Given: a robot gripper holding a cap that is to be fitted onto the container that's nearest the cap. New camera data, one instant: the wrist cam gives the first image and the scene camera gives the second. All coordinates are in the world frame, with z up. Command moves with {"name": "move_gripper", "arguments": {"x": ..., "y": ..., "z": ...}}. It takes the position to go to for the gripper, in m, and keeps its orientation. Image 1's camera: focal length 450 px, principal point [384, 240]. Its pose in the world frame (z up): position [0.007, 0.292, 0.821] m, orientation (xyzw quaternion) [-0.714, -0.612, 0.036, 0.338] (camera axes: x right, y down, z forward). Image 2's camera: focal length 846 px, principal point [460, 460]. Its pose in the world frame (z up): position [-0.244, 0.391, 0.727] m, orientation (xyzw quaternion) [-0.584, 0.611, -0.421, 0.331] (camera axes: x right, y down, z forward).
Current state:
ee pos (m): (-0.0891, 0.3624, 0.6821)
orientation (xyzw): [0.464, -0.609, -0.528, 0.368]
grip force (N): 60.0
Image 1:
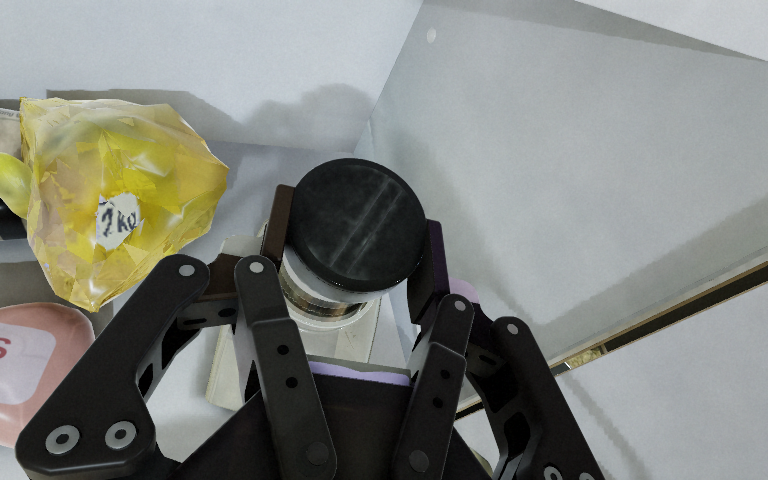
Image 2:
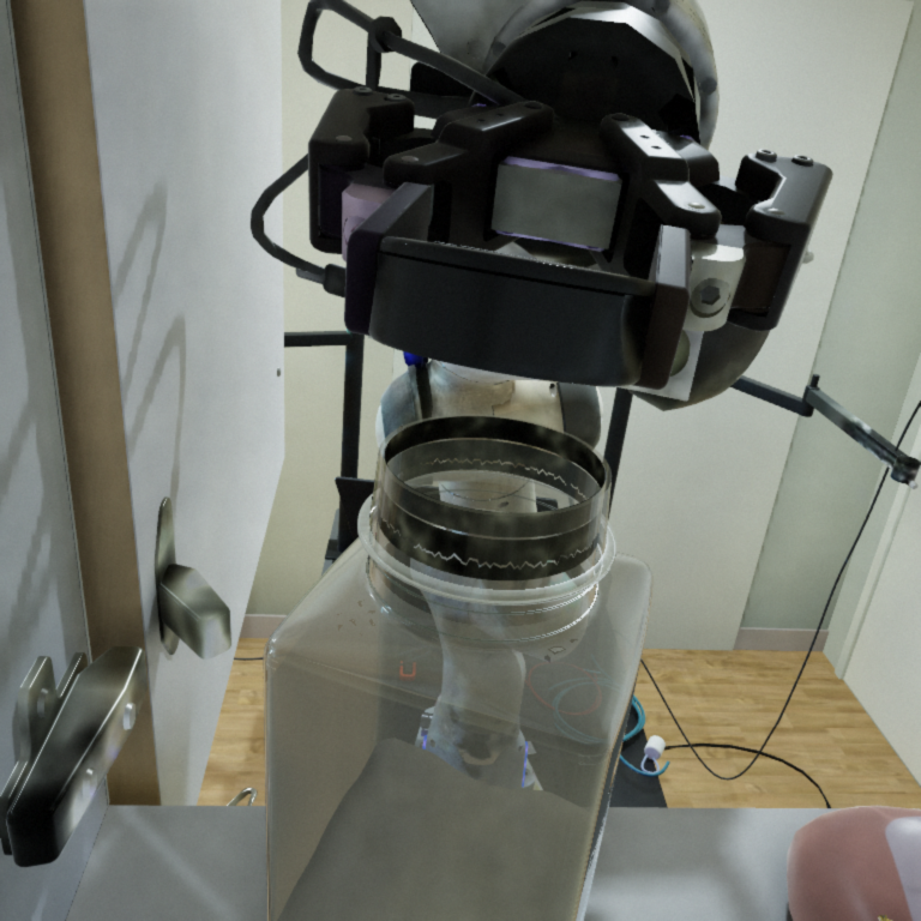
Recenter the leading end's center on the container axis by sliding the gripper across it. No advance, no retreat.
{"name": "move_gripper", "arguments": {"x": -0.0930, "y": 0.3624, "z": 0.6821}}
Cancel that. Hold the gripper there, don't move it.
{"name": "move_gripper", "arguments": {"x": -0.0891, "y": 0.3624, "z": 0.6821}}
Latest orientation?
[0.464, -0.609, -0.528, 0.368]
